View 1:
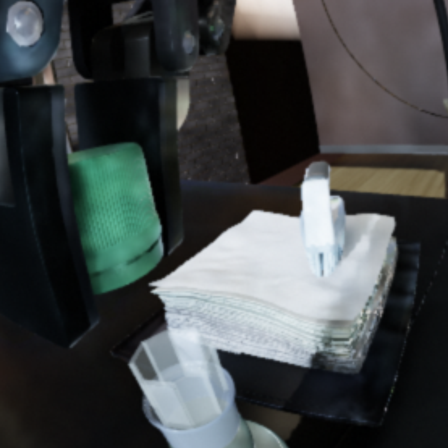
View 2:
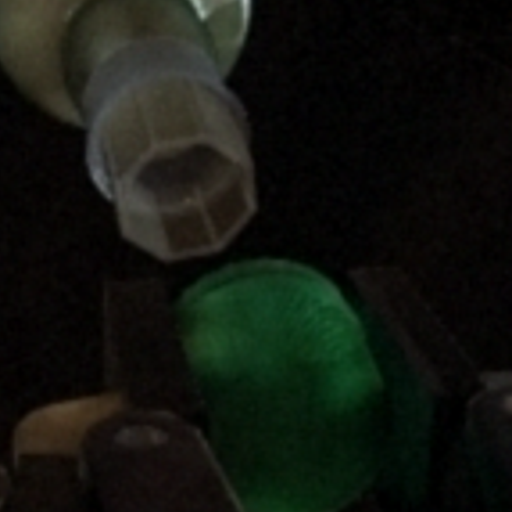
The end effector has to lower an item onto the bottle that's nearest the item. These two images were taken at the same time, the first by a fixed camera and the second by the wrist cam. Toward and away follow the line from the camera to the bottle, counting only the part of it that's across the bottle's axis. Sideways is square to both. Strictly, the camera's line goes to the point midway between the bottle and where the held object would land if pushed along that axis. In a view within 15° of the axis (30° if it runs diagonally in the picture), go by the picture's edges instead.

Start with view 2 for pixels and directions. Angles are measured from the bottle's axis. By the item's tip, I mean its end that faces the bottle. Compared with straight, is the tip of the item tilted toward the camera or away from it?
The tip is tilted 3° away from the camera.

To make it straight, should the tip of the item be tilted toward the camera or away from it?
The tip should be tilted 3° toward the camera.

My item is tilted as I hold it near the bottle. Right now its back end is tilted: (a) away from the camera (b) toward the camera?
b

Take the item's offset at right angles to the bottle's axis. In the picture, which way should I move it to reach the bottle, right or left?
left

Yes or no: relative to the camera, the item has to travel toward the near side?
Yes

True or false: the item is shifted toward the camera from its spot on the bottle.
False

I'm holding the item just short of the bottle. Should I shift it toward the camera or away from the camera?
I should shift it toward the camera.
